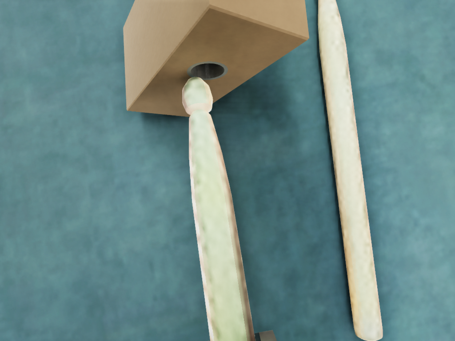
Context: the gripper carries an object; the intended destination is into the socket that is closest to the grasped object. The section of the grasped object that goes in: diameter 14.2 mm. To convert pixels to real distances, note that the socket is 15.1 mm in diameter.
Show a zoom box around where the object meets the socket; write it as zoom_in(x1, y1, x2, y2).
zoom_in(130, 30, 280, 180)
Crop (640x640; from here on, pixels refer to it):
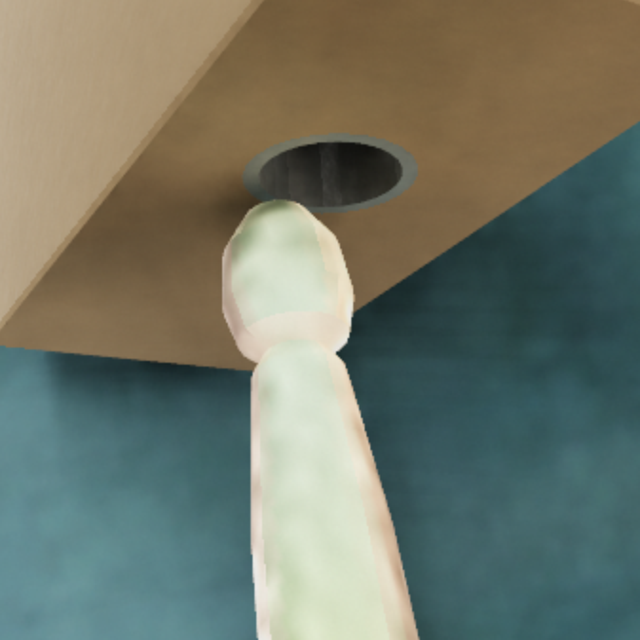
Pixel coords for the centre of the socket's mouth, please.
(330, 176)
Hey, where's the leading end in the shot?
(274, 205)
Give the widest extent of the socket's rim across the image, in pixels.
145 px
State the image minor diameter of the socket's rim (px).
65 px
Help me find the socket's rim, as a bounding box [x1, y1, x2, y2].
[258, 141, 402, 207]
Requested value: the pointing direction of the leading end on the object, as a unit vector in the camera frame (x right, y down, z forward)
[-0.16, -0.95, 0.27]
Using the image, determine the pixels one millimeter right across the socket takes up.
9.5
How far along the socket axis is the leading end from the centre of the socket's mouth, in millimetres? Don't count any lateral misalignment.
1.4 mm
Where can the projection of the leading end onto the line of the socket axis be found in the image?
(331, 189)
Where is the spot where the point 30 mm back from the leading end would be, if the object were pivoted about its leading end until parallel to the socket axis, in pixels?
(293, 479)
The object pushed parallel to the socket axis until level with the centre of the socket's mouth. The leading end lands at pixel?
(273, 193)
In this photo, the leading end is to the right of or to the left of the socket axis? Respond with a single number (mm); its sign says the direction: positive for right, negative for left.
-6.2
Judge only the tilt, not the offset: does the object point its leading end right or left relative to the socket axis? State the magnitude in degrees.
Left, 4°
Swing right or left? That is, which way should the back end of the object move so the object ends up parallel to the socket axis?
Left
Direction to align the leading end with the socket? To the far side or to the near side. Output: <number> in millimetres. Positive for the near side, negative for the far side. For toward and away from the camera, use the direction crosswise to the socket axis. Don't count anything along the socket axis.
3.4
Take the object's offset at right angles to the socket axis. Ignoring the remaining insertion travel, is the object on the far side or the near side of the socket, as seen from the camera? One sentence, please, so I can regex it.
It is on the far side.
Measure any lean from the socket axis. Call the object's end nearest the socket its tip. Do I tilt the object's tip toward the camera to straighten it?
Yes.
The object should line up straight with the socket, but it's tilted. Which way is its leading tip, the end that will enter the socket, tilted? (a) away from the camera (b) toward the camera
a
